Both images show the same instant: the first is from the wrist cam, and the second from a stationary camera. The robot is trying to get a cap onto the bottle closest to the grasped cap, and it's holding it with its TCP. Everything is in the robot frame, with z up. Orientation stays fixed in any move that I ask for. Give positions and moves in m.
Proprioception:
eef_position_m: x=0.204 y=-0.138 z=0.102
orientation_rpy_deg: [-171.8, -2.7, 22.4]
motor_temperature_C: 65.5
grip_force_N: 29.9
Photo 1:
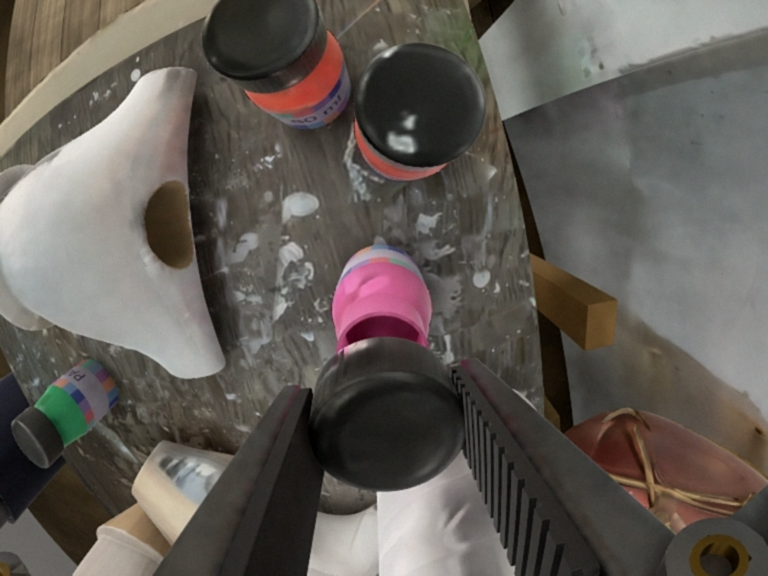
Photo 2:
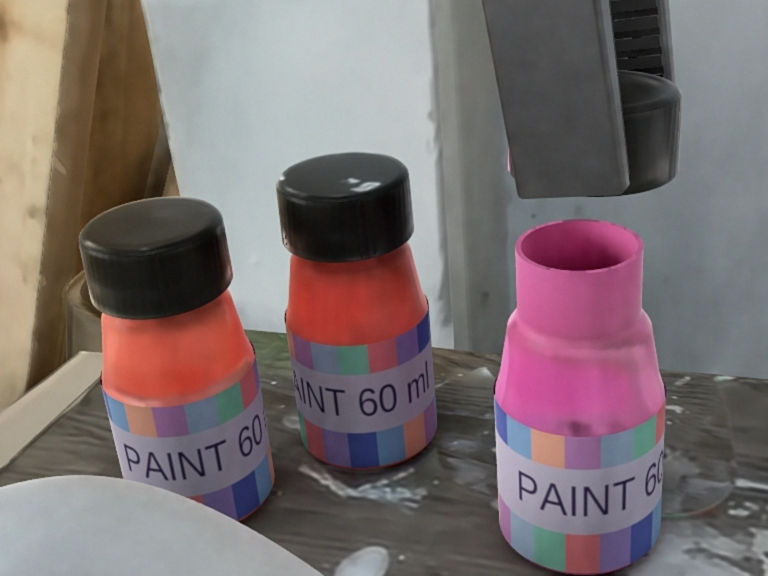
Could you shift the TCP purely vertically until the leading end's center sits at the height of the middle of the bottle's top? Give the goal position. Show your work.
Now at x=0.204 y=-0.138 z=0.102
Move by x=0.000 y=0.000 z=-0.019
x: 0.204 + 0.000 = 0.204
y: -0.138 + 0.000 = -0.138
z: 0.102 - 0.019 = 0.083
Answer: x=0.204 y=-0.138 z=0.083

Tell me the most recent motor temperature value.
65.5 C
